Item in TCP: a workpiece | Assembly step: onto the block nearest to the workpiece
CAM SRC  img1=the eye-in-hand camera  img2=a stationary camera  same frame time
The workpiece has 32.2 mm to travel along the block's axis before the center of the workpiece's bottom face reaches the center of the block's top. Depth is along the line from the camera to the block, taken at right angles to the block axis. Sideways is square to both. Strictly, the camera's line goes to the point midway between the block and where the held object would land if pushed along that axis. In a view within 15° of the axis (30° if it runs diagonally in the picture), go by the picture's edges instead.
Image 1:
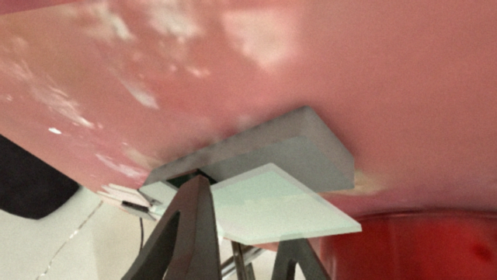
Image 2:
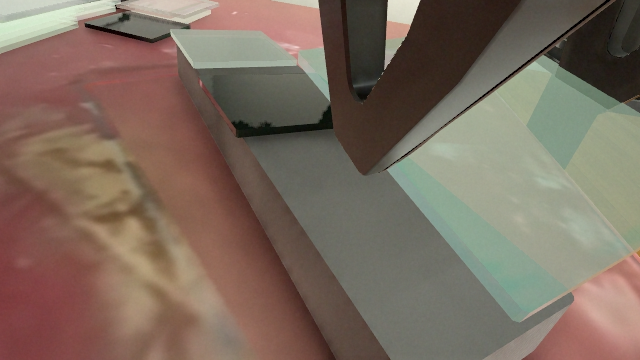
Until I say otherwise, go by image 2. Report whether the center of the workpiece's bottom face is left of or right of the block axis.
right
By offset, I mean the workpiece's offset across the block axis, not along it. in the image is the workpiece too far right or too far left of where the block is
too far right
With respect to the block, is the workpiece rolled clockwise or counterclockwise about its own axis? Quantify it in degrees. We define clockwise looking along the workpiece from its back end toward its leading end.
clockwise, 0.3°
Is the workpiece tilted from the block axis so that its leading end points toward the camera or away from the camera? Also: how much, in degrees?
away, 10.2°
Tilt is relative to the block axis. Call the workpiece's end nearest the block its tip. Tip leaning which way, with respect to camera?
Away from the camera.
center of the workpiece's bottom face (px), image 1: (255, 215)
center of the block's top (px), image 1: (266, 177)
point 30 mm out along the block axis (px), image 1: (254, 222)
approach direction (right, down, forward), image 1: [0.27, -0.76, 0.59]
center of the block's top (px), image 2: (383, 206)
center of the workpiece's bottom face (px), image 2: (498, 121)
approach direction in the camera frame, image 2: [-0.15, 0.82, 0.56]
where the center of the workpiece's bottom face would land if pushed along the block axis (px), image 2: (451, 226)
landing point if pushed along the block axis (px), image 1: (269, 161)
